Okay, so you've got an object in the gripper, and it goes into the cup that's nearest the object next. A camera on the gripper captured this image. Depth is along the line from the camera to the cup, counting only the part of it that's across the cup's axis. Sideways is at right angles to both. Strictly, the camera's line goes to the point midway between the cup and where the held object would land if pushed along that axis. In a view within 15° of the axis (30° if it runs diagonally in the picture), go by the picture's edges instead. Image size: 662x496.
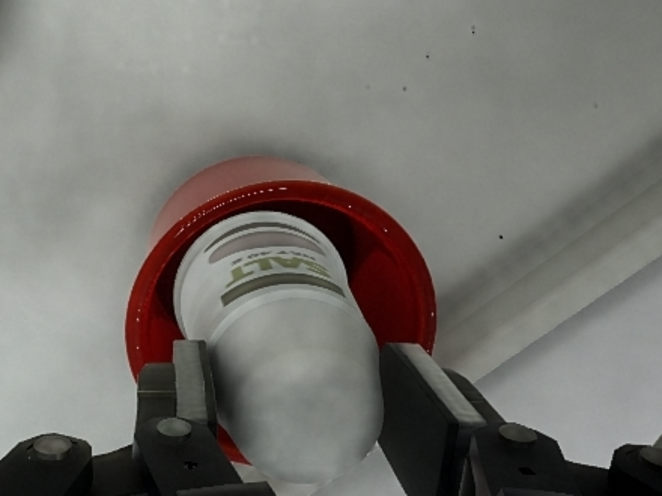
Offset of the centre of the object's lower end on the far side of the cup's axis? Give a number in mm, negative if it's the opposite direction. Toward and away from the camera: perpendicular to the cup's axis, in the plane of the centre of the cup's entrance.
-21.3
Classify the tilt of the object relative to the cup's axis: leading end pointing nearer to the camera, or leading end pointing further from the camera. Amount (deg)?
nearer, 1°
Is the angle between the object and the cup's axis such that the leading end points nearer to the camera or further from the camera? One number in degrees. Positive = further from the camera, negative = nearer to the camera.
-1
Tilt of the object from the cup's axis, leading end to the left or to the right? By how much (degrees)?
0°
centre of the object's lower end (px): (259, 294)
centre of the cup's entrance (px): (279, 333)
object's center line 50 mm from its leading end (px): (291, 377)
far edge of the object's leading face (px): (287, 366)
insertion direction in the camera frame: [0.03, -0.35, 0.94]
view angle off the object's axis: 22°
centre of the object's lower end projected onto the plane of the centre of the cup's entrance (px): (250, 271)
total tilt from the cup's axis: 1°
